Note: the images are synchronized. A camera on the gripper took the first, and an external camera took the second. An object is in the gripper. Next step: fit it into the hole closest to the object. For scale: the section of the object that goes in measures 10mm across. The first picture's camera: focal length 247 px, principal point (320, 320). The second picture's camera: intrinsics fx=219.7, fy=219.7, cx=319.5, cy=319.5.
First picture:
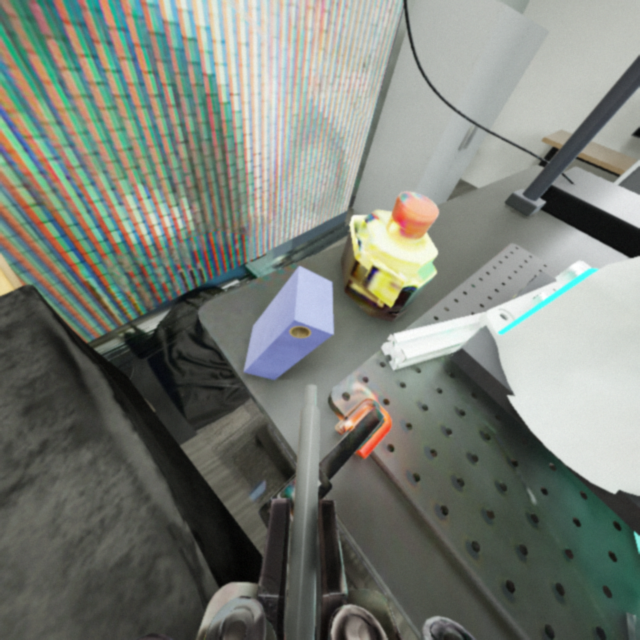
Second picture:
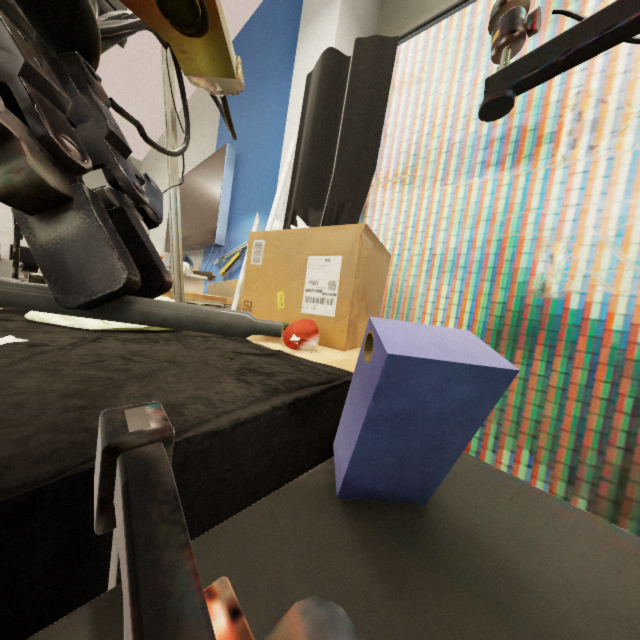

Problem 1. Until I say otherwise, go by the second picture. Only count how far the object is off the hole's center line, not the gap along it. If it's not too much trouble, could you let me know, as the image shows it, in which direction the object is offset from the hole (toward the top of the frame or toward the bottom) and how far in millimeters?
Toward the top of the frame, 2 mm

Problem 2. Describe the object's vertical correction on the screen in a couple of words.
Move it down

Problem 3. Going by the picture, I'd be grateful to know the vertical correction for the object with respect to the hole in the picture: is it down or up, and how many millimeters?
Down, 2 mm

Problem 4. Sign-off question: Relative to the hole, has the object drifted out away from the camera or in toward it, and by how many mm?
In toward the camera, 8 mm

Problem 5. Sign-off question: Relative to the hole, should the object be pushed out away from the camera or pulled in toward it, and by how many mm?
Out away from the camera, 8 mm

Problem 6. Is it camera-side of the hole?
Yes.
